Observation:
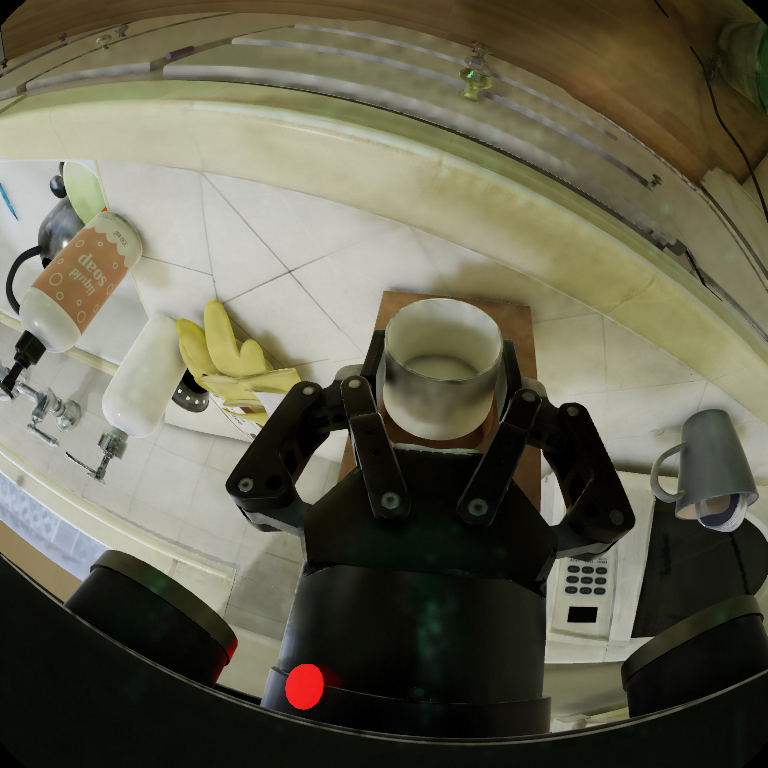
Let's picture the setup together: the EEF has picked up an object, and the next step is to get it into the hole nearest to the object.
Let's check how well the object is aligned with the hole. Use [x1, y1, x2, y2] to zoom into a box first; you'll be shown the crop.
[330, 310, 520, 500]
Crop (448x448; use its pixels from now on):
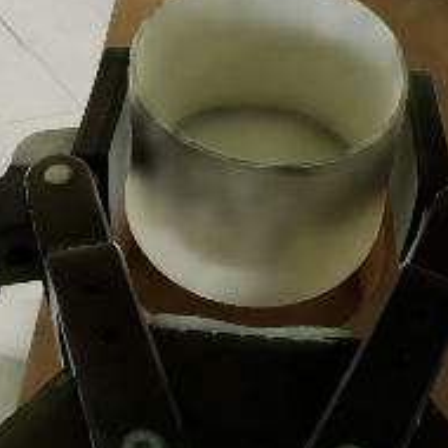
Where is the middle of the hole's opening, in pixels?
x=249, y=232
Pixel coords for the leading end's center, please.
x=253, y=202
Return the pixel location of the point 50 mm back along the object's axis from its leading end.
x=265, y=73
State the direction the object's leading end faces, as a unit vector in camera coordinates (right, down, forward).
[0.07, 0.52, 0.85]
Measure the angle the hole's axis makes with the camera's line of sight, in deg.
29°
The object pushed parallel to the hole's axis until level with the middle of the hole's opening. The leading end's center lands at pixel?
x=251, y=212
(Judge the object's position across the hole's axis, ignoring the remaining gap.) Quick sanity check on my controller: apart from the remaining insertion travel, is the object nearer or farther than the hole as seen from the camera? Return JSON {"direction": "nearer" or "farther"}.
{"direction": "farther"}
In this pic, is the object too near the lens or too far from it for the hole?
Too far
